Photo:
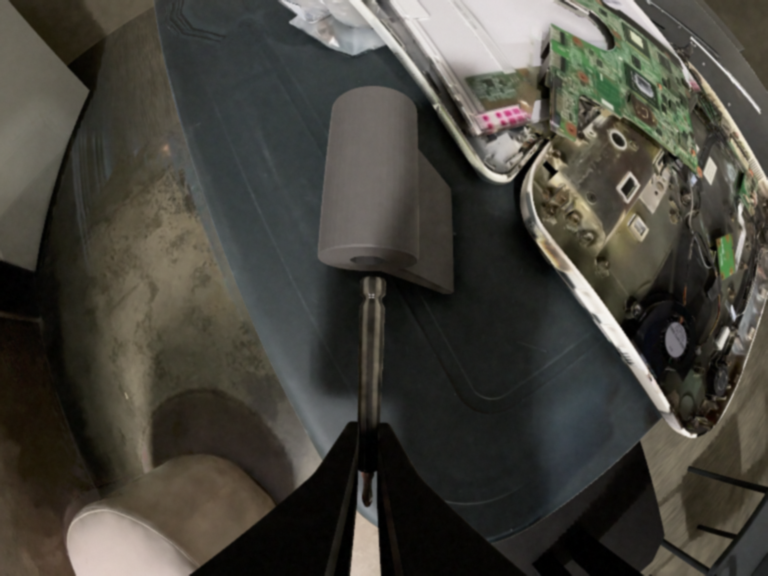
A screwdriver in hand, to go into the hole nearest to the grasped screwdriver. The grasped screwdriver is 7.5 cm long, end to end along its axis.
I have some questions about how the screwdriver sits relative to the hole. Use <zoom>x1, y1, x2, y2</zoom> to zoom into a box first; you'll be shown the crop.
<zoom>290, 220, 460, 390</zoom>
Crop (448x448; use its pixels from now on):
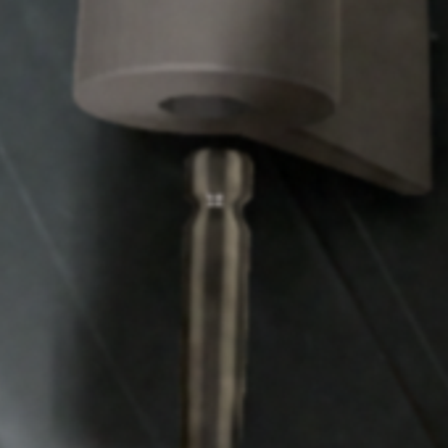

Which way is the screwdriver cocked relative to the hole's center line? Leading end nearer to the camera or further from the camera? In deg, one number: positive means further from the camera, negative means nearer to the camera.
-3

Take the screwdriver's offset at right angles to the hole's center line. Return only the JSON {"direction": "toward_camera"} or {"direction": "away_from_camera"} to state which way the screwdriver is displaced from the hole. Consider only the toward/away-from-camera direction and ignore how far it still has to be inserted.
{"direction": "away_from_camera"}

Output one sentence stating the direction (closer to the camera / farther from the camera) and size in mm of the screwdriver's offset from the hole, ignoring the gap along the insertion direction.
The screwdriver is 4.0 mm farther from the camera.

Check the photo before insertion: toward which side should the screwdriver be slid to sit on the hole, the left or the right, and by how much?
The left, 1.7 mm

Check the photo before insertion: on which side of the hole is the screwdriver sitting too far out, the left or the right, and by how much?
The right, 1.7 mm

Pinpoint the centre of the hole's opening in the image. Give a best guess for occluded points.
[205, 106]

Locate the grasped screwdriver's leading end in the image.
[218, 153]

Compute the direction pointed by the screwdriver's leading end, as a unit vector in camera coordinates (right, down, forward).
[0.03, -0.99, 0.12]

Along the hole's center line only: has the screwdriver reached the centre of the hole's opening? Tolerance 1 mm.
no

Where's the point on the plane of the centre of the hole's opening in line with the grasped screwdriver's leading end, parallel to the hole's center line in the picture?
[220, 115]
